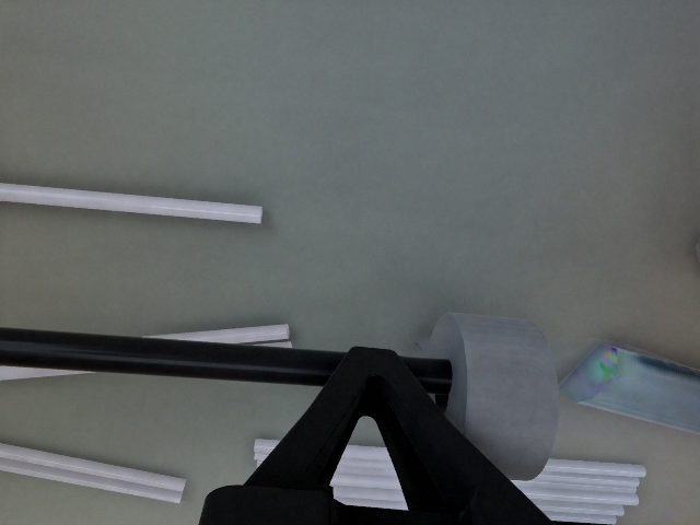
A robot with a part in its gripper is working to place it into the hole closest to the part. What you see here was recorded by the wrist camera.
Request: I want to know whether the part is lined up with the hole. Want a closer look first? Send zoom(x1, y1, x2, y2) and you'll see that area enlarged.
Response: zoom(370, 290, 520, 440)
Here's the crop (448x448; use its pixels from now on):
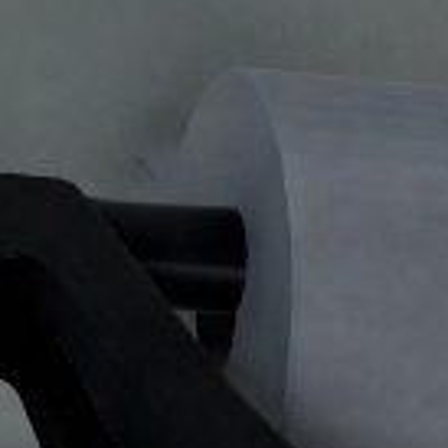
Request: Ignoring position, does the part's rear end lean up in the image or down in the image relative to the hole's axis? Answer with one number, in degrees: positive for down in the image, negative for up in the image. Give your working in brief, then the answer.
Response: Leading end at (231, 259)
10 mm back along its center line: (140, 253)
If it were straight, that would be at (140, 252)
The difference has a component of 1.5 px down in the image
At about 9.54 px/mm, that's 1.5 / 9.54 = 0.2 mm
Its rear end leans asin(0.2 / 10) = 1° that way, so its leading end points up in the image
So: 1
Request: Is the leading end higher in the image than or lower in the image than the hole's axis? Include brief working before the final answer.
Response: Leading end at (231, 259), hole at (215, 301)
Gap along the axis ≈ 0.3 mm
Pushed straight in, it lands at (233, 260)
Its miss has a component of 42.5 px up in the image
Scale that way ≈ 9.37 px/mm
Offset = 42.5 / 9.37 = 4.5 mm
So: higher
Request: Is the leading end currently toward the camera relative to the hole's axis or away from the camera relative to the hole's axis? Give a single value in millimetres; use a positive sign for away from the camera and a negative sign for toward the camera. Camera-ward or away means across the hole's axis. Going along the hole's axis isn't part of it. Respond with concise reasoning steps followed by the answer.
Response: Leading end at (231, 259), hole at (215, 301)
Gap along the axis ≈ 0.3 mm
Pushed straight in, it lands at (233, 260)
Its miss has a component of 16.5 px toward the camera
Scale that way ≈ 2.64 px/mm
Offset = 16.5 / 2.64 = 6.2 mm
So: -6.2
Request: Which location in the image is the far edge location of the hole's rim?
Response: (195, 298)
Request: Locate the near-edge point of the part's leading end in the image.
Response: (247, 260)
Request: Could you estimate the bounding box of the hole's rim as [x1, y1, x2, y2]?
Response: [195, 226, 237, 377]
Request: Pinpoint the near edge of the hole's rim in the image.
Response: (237, 303)
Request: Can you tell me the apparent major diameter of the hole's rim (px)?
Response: 150
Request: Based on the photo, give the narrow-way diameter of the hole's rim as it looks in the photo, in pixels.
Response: 42
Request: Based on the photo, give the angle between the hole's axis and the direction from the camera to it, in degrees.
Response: 74
